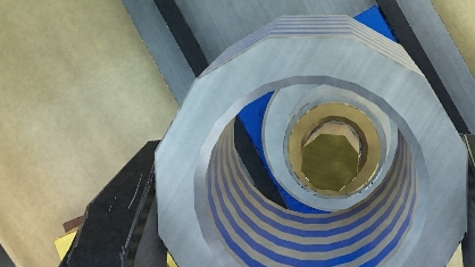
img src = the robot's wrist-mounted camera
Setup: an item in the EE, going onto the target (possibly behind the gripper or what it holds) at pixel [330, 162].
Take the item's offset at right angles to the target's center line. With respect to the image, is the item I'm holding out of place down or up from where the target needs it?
up
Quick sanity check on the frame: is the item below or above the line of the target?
Above
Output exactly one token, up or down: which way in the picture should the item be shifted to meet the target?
down
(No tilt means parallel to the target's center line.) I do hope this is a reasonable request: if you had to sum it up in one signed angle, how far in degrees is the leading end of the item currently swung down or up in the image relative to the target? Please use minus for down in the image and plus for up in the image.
+7°
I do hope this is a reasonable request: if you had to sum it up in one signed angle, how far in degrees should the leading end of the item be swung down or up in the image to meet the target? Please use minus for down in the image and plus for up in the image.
-7°
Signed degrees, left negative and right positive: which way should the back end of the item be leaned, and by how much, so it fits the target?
-2°
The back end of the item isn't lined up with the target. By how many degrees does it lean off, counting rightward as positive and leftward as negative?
+2°
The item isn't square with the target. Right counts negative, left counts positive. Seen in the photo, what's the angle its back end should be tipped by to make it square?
2°
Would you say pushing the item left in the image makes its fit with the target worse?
Yes
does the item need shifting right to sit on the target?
yes
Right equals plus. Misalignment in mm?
-2.6 mm
